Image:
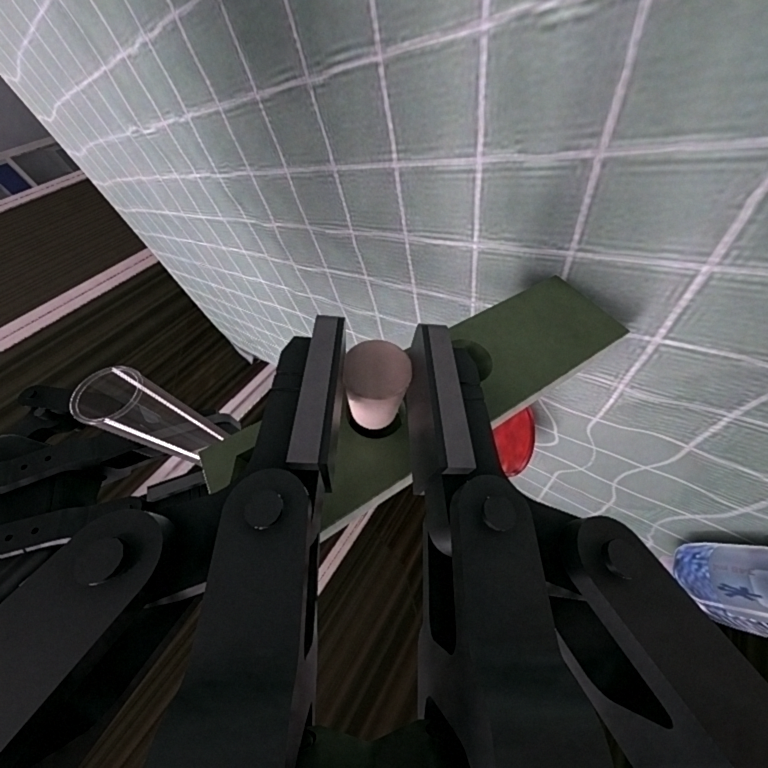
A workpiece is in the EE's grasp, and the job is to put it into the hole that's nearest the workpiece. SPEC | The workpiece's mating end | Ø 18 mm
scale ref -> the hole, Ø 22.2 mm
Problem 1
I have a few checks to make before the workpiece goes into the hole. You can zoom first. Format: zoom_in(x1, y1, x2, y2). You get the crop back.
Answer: zoom_in(300, 350, 440, 490)
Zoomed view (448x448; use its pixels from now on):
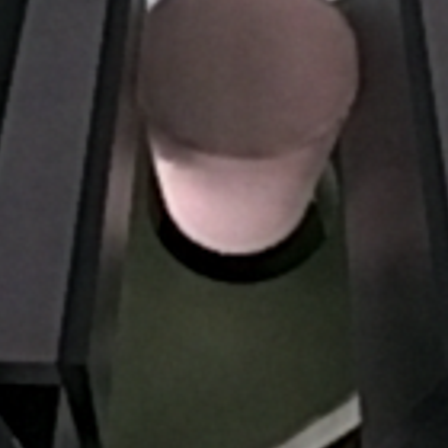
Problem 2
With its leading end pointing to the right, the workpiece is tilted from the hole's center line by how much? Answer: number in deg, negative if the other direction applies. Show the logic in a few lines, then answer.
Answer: Leading end at (237,186)
20 mm back along its center line: (243,94)
If it were straight, that would be at (236,95)
The difference has a component of 6.9 px to the right
At about 11.07 px/mm, that's 6.9 / 11.07 = 0.6 mm
Its back end leans asin(0.6 / 20) = 2° that way, so its leading end points to the left
Answer: -2
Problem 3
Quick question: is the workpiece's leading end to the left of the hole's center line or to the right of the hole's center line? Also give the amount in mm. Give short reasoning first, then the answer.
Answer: Leading end at (237,186), hole at (242,191)
Gap along the axis ≈ 5.3 mm
Pushed straight in, it lands at (237,205)
Its miss has a component of 4.7 px to the left
Scale that way ≈ 8.65 px/mm
Offset = 4.7 / 8.65 = 0.5 mm
Answer: 0.5 mm left
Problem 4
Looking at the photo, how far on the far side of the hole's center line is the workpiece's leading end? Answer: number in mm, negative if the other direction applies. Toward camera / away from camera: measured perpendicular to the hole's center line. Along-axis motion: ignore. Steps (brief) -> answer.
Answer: Leading end at (237,186), hole at (242,191)
Gap along the axis ≈ 5.3 mm
Pushed straight in, it lands at (237,205)
Its miss has a component of 14.2 px nearer to the camera
Scale that way ≈ 7.97 px/mm
Offset = 14.2 / 7.97 = 1.8 mm
Answer: -1.8
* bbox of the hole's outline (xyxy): [146, 107, 337, 284]
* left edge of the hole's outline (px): (145,192)
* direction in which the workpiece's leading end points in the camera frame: [-0.06, 0.49, 0.87]
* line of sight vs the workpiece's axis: 24°
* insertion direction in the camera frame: [-0.03, 0.49, 0.87]
